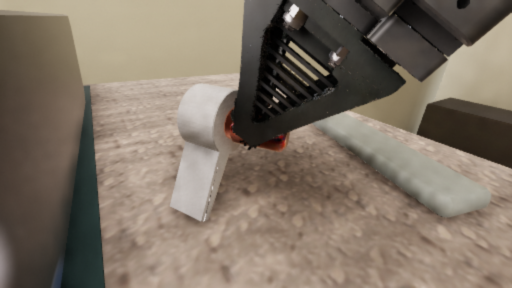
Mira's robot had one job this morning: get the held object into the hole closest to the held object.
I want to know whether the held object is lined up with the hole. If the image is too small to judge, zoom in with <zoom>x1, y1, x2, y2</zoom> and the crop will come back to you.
<zoom>180, 50, 290, 160</zoom>
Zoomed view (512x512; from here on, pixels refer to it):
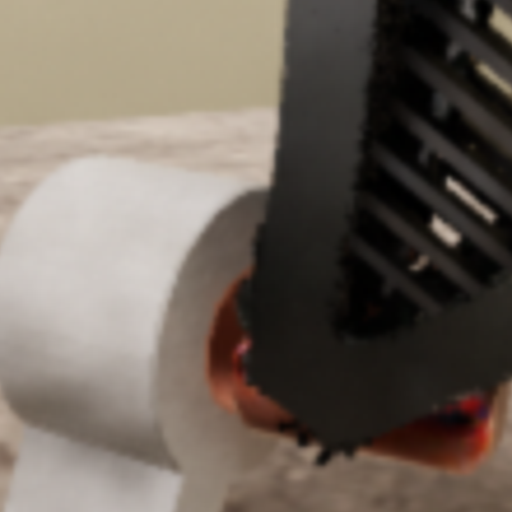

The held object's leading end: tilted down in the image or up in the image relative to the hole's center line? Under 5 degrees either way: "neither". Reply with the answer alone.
neither

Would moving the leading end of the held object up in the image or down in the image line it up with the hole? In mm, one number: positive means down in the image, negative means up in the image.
-3.7

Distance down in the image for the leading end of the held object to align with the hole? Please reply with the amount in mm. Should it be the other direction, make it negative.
-3.7

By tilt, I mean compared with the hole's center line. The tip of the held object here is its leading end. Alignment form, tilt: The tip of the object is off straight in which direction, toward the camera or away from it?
The tip is off straight by 8° toward the camera.

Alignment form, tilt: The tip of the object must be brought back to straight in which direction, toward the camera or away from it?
The tip must be brought back 8° away from the camera.
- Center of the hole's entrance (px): [249, 340]
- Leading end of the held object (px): [249, 369]
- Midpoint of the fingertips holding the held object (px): [313, 390]
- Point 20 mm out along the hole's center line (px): [387, 374]
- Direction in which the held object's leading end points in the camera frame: [-0.93, -0.20, 0.29]
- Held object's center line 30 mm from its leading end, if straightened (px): [463, 425]
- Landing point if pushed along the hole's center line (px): [244, 368]
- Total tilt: 8 degrees
